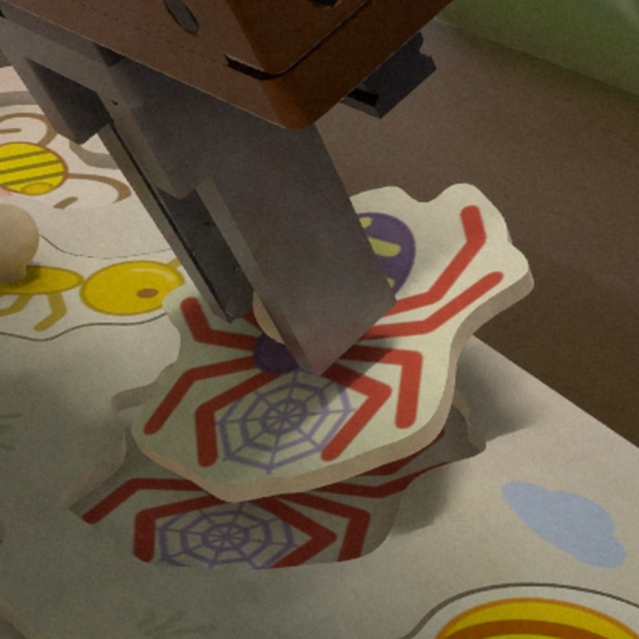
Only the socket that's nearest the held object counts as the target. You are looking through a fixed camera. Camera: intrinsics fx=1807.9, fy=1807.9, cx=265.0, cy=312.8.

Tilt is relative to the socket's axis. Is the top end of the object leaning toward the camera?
Yes

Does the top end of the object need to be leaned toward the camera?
No

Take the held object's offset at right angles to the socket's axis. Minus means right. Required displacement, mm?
9 mm

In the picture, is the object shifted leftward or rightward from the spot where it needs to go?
It's shifted rightward.

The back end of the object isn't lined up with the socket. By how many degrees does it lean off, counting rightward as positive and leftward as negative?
-17°

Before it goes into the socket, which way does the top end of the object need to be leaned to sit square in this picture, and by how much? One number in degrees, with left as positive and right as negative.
-17°

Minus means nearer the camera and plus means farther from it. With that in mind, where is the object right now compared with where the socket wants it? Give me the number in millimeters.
+5 mm

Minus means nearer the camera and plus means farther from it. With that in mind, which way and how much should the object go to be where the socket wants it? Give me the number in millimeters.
-5 mm
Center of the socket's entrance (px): [276, 447]
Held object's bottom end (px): [332, 335]
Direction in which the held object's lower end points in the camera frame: [0.34, 0.72, 0.61]
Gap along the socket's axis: 16 mm
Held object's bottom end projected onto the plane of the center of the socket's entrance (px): [335, 427]
